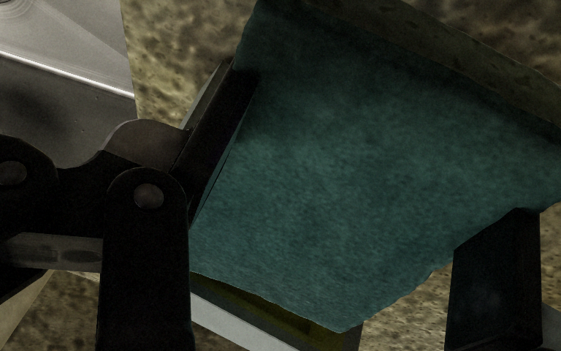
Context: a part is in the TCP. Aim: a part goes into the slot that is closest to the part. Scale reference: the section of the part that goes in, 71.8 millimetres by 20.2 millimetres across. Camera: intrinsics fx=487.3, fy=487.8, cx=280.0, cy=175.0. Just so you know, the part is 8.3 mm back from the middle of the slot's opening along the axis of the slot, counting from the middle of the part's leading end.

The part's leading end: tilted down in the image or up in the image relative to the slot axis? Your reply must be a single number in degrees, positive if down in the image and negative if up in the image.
11
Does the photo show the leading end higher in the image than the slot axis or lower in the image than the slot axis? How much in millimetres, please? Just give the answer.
1.5 mm lower
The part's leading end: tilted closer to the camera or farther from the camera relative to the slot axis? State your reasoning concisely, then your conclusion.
Leading end at (261, 277)
50 mm back along its center line: (313, 215)
If it were straight, that would be at (346, 235)
The difference has a component of 16.8 px closer to the camera
At about 2.48 px/mm, that's 16.8 / 2.48 = 6.8 mm
Its tail end leans asin(6.8 / 50) = 8° that way, so its leading end points farther from the camera
So: farther
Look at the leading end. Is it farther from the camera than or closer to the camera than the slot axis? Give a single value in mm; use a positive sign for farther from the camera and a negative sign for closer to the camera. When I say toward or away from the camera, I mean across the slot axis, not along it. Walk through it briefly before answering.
Leading end at (261, 277), slot at (256, 274)
Gap along the axis ≈ 8.3 mm
Pushed straight in, it lands at (250, 282)
Its miss has a component of 8.7 px closer to the camera
Scale that way ≈ 2.19 px/mm
Offset = 8.7 / 2.19 = 4.0 mm
So: -4.0
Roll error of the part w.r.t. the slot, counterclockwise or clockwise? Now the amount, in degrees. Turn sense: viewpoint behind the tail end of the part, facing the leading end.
1° counterclockwise
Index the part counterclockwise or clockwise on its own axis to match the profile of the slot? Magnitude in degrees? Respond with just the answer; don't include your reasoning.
1° clockwise
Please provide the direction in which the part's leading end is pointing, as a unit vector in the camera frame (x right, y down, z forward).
[-0.33, 0.52, 0.78]
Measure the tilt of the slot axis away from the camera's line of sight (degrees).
33
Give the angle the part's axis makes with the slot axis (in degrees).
13
